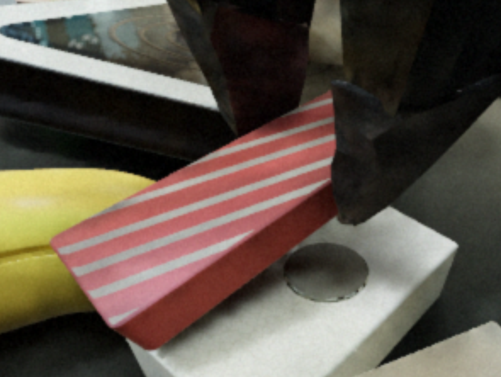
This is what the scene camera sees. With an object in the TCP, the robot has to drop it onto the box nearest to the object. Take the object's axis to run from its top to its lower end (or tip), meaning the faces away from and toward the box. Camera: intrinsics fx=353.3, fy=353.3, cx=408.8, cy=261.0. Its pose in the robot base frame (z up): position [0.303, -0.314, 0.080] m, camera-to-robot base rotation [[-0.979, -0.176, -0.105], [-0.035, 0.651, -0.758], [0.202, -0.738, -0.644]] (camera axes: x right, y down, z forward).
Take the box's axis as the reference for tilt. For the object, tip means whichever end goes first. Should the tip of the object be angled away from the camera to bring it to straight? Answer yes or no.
no
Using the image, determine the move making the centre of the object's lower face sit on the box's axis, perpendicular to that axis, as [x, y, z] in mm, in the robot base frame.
[-10.2, 8.2, 0.0]
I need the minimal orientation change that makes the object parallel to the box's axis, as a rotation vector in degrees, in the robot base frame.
[13, -11, 0]
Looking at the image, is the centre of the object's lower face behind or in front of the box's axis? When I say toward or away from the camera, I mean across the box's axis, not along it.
Behind
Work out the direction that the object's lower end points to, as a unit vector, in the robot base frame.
[-0.19, -0.23, -0.95]
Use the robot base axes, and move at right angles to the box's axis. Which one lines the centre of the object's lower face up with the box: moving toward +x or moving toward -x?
-x
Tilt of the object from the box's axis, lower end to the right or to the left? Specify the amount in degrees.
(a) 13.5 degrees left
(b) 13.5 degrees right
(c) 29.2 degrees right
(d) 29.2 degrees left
b
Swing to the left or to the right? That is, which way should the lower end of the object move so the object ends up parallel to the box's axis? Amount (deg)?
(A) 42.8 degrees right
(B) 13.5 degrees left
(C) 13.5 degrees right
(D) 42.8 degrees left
B
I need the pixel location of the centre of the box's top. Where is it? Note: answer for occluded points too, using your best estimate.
[327, 269]
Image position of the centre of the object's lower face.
[292, 194]
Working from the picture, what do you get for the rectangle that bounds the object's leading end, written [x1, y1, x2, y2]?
[85, 102, 442, 356]
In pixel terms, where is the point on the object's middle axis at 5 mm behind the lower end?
[285, 176]
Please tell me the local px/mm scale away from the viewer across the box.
3.0
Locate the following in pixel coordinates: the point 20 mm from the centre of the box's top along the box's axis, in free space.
[333, 192]
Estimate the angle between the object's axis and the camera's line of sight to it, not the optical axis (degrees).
49.3 degrees
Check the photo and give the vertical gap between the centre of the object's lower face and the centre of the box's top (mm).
13 mm
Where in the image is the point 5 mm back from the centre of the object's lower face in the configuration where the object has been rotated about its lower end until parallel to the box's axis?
[291, 173]
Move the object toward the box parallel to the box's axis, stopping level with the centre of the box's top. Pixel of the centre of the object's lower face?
[292, 238]
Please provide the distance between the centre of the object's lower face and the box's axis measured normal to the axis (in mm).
13 mm
